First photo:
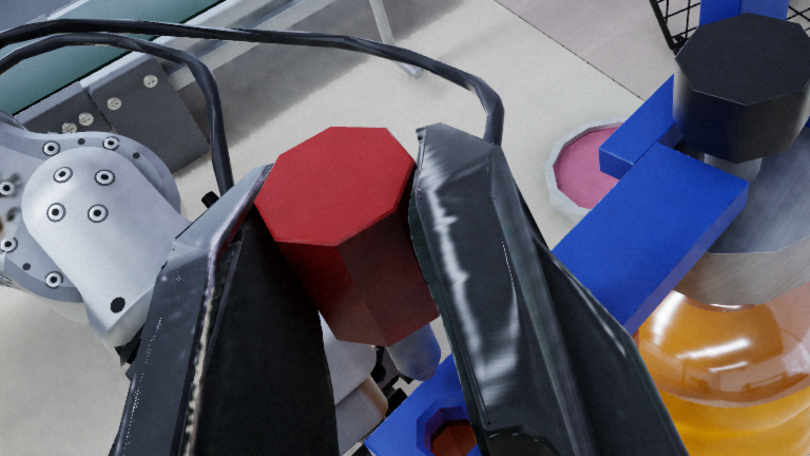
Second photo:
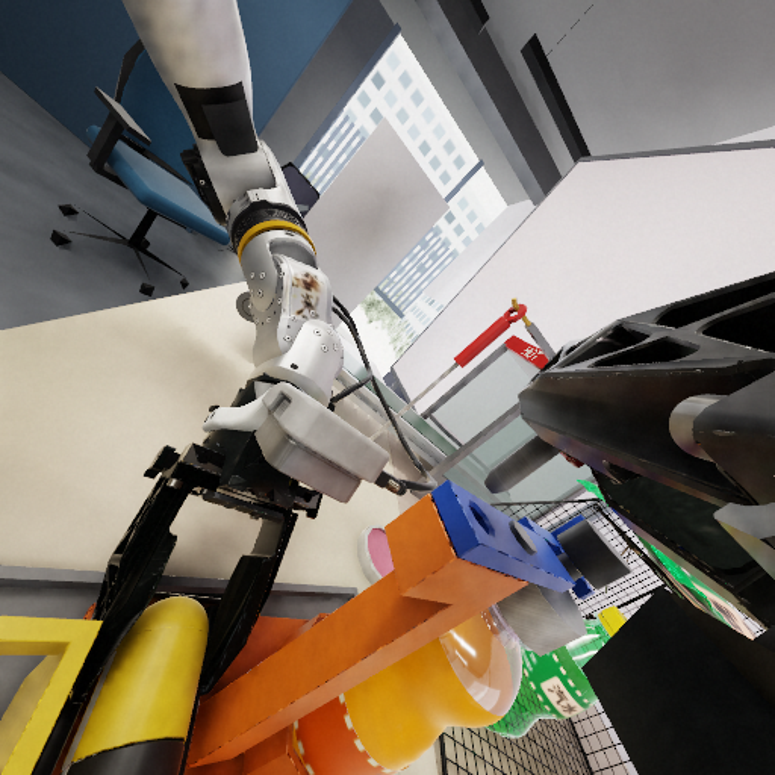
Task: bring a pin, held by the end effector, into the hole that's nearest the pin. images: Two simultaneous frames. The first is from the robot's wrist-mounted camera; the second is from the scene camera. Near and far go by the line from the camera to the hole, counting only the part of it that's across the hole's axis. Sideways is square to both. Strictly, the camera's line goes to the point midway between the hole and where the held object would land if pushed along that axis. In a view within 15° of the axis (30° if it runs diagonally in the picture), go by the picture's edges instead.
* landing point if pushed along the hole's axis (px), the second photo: (474, 498)
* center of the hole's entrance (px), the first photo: (449, 430)
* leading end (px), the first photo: (424, 369)
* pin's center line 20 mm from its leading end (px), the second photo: (545, 445)
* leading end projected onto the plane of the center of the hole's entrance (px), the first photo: (431, 385)
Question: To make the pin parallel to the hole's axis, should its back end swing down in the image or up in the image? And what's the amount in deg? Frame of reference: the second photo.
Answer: down, 1°
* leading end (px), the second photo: (488, 488)
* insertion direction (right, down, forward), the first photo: [0.24, 0.62, 0.75]
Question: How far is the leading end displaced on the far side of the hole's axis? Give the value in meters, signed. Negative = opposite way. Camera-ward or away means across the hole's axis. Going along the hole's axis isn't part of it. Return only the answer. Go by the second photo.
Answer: 0.0063
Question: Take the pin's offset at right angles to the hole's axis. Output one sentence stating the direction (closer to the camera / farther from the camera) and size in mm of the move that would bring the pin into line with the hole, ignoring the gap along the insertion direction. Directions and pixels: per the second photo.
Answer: Move it 6.3 mm closer to the camera.
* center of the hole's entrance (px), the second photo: (481, 518)
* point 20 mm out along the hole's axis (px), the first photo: (419, 364)
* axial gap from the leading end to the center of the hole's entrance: 0.0052 m
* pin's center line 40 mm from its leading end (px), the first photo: (338, 192)
